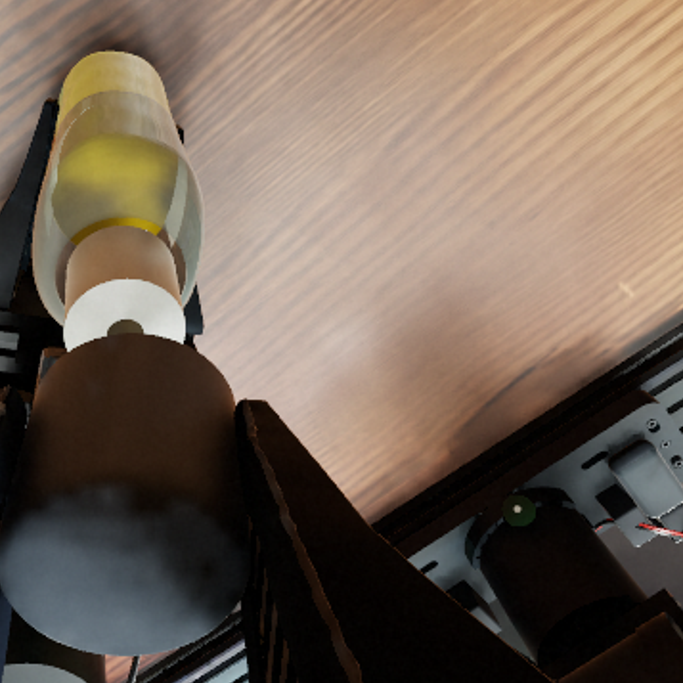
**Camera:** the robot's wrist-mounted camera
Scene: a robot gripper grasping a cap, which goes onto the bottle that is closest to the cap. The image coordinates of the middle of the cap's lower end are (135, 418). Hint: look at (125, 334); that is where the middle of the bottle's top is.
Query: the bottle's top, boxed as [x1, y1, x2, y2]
[64, 282, 185, 384]
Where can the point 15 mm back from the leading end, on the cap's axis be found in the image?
(128, 498)
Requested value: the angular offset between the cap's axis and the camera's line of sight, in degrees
42
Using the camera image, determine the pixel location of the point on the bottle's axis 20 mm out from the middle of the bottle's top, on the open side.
(129, 399)
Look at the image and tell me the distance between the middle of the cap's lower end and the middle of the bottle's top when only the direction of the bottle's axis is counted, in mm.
35
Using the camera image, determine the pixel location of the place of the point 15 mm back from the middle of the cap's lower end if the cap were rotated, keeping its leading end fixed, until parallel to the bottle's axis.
(140, 497)
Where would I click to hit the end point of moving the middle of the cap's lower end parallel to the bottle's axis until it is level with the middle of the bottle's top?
(126, 298)
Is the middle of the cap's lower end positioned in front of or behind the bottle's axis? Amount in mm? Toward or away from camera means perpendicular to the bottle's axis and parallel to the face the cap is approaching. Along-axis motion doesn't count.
9 mm in front
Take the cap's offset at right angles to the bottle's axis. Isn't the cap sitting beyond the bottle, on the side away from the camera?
No
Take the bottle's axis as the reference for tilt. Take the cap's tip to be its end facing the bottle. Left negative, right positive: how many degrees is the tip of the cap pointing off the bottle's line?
6°
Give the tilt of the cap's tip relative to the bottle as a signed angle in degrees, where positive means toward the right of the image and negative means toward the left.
+6°
